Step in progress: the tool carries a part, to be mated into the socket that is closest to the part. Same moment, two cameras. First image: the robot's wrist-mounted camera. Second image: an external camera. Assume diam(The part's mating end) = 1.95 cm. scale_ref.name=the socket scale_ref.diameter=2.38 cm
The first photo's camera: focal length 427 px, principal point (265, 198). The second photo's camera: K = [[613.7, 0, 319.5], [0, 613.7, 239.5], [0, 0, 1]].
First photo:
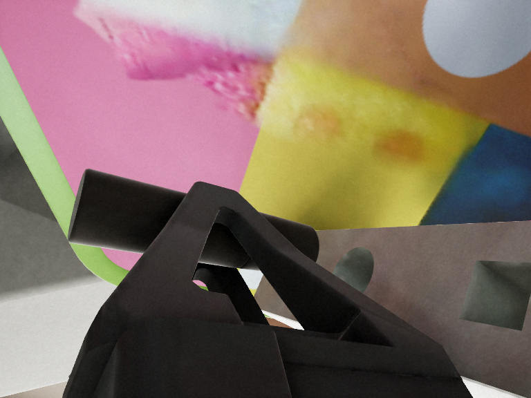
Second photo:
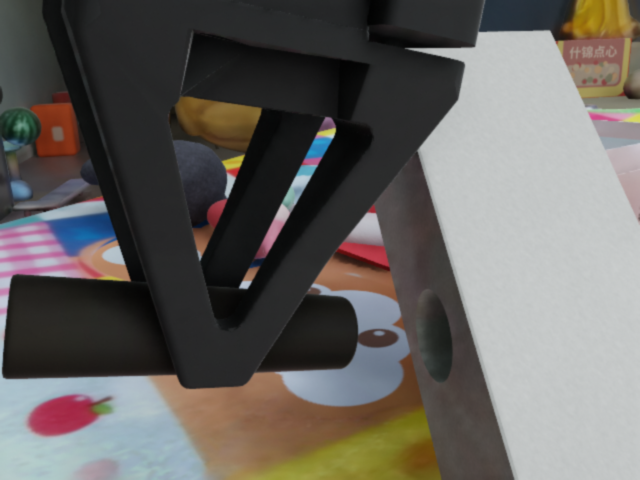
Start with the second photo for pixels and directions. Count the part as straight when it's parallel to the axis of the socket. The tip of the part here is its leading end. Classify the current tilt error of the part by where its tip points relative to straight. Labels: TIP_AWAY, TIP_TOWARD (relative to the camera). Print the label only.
TIP_AWAY
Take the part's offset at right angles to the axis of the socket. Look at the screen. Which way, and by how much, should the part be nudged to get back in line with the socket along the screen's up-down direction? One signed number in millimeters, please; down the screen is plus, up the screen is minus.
+4 mm
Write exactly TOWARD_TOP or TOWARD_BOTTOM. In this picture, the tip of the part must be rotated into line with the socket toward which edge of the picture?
TOWARD_TOP
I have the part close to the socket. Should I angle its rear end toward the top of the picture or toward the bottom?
Bottom
